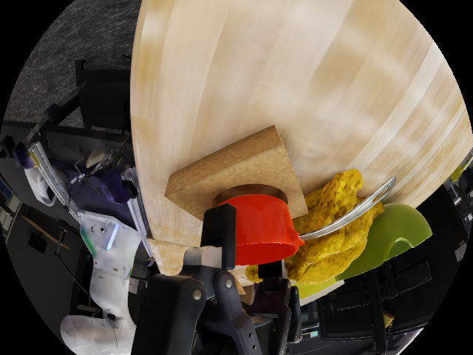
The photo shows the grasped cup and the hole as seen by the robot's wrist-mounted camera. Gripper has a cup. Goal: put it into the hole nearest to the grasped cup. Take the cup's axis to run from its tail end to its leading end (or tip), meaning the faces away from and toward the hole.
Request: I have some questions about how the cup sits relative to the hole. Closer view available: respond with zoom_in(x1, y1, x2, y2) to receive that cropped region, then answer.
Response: zoom_in(190, 120, 360, 290)
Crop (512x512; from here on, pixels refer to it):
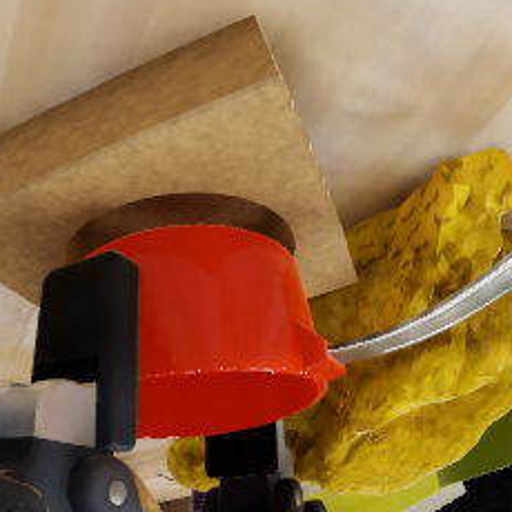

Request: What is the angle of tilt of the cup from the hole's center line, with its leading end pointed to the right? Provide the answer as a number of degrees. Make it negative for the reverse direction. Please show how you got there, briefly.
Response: Leading end at [182, 288]
30 mm back along its center line: [191, 400]
If it were straight, that would be at [191, 400]
The difference has a component of 0.4 px to the left
At about 4.35 px/mm, that's 0.4 / 4.35 = 0.1 mm
Its tail end leans asin(0.1 / 30) = 0° that way
Final answer: 0

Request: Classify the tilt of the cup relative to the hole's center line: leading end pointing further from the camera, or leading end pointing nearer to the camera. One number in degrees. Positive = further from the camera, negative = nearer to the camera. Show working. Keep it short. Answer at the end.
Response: If it were straight, the cup would be seen about 62° from end-on
It's seen about 62° from end-on
Its tail end leans 62 - 62 = 0°
Final answer: 0
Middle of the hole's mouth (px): [179, 267]
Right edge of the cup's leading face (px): [295, 275]
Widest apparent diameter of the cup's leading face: 231 px
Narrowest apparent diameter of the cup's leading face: 111 px
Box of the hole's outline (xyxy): [62, 192, 295, 317]
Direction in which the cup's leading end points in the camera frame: [-0.03, -0.75, 0.66]
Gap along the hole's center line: 6.3 mm
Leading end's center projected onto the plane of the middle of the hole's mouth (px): [180, 267]
